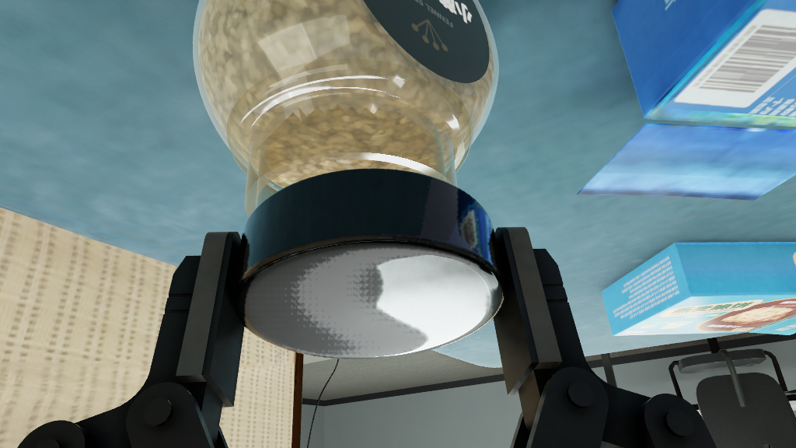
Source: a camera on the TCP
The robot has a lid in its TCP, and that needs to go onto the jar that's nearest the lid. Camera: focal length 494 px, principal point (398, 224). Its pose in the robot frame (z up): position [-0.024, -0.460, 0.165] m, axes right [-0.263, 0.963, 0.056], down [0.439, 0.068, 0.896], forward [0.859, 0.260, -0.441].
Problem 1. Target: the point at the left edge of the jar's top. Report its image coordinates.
(245, 215)
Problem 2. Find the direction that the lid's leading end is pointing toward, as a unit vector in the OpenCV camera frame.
[-0.06, -0.81, 0.58]
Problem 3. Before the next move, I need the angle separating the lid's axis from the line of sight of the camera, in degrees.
57 degrees
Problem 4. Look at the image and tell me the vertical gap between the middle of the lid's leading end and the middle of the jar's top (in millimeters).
14.2 mm
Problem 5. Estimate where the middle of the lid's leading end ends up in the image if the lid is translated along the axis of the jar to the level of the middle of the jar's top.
(368, 203)
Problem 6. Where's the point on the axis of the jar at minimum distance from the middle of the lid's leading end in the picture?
(354, 257)
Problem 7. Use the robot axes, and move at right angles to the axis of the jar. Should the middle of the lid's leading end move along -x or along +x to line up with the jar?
+x
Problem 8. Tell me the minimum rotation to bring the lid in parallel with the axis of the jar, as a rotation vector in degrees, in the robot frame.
[-2, 9, 0]
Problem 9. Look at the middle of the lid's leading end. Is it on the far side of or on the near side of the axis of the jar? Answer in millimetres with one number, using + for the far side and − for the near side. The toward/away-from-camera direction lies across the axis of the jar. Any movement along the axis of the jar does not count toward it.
-5.4
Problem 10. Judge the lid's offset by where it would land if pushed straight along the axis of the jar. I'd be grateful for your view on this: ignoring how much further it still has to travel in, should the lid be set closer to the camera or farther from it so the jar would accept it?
farther
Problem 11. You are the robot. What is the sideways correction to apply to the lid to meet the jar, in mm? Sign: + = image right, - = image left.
-4.2 mm
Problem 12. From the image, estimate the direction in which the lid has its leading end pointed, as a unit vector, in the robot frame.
[0.15, 0.04, -0.99]
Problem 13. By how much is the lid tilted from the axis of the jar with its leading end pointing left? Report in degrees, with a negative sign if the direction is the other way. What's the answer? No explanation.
0
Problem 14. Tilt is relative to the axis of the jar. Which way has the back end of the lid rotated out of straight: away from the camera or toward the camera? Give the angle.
Toward the camera, 9°
